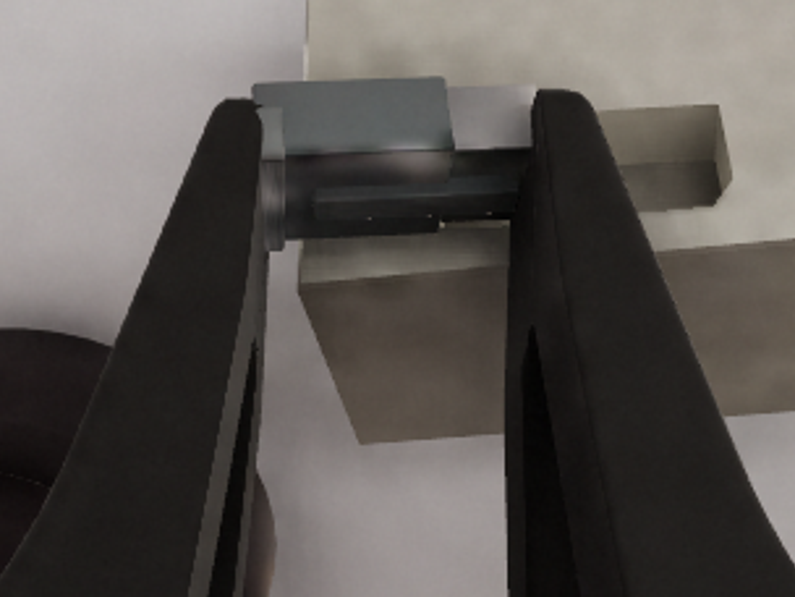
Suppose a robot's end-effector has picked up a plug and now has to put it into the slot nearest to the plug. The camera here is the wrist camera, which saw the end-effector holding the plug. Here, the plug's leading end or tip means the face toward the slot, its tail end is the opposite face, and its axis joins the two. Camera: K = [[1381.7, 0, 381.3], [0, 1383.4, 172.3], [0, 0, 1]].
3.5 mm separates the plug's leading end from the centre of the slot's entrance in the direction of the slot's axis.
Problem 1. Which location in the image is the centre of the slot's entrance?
(578,164)
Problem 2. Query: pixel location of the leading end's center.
(388,208)
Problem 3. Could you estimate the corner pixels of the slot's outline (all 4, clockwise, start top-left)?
(430,128), (717,98), (738,203), (434,232)
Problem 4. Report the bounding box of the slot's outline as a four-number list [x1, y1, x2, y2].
[430, 98, 738, 232]
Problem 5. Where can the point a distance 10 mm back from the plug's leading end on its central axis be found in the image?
(398,132)
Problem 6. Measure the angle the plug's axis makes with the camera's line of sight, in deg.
31 deg
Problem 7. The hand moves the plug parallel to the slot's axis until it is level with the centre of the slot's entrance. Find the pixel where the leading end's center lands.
(395,234)
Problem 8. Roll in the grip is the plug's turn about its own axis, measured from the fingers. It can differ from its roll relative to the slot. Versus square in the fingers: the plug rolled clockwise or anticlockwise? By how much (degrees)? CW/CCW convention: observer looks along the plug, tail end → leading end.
Anticlockwise, 6 deg
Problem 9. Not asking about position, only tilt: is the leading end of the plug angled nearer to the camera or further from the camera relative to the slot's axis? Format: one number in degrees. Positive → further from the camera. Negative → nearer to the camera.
+5
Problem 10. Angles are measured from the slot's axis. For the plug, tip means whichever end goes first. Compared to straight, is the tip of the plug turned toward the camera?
No
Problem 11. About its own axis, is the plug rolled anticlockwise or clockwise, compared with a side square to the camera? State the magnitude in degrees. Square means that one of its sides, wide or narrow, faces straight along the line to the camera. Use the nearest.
Anticlockwise, 12 deg
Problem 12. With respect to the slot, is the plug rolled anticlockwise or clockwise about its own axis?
Anticlockwise
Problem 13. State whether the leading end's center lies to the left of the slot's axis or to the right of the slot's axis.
Left
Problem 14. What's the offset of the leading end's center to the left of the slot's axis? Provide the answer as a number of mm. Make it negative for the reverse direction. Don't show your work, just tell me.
+14.5
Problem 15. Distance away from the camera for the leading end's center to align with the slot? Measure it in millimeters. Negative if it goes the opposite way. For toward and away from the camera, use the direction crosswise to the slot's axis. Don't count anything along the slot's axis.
+3.5
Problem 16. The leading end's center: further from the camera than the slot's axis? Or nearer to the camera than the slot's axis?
Nearer
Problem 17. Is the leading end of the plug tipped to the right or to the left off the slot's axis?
Left
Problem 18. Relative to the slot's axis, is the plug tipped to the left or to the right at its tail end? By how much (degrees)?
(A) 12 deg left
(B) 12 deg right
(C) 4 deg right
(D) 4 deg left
B
